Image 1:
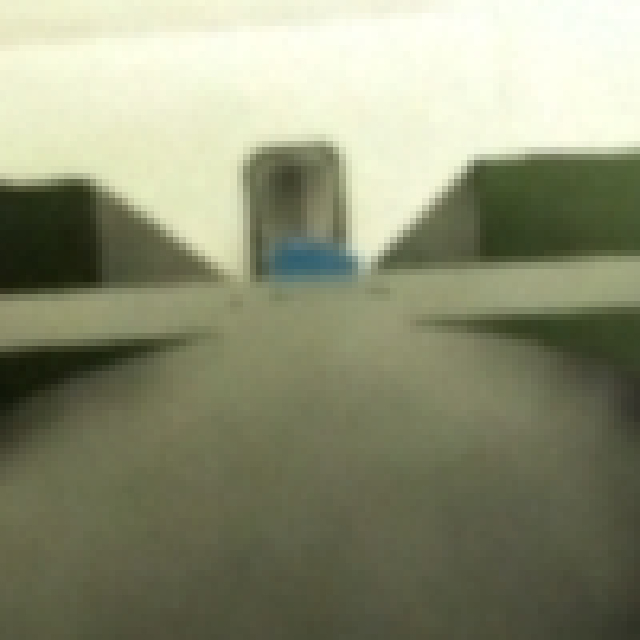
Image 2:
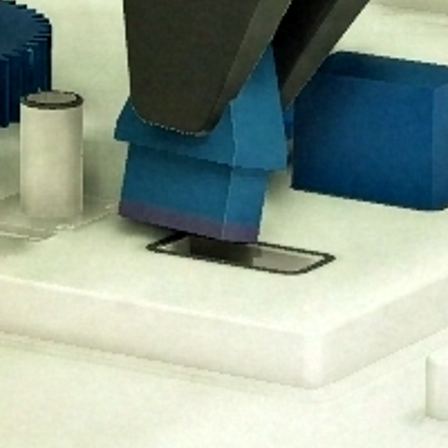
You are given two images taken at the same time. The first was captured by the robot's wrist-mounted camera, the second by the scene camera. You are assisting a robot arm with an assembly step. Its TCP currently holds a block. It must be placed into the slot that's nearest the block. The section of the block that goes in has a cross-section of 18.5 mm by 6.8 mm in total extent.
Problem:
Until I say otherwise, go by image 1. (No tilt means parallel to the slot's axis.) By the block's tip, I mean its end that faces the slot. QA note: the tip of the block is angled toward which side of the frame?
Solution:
Right
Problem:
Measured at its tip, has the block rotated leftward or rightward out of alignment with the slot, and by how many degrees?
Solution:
Rightward, 14°
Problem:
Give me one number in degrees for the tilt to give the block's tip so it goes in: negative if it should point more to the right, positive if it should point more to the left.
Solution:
+14°
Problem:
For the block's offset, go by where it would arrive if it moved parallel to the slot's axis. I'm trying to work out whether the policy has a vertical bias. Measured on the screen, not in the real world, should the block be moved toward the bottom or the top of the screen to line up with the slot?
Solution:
Top
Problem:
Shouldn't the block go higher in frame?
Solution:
Yes
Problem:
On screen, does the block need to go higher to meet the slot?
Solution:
Yes
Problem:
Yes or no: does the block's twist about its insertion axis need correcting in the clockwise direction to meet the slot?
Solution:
No
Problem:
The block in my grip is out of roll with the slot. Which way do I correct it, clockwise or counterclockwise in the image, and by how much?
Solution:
Counterclockwise, by 12°.
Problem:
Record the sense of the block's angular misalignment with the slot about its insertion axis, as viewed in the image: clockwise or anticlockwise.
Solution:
clockwise
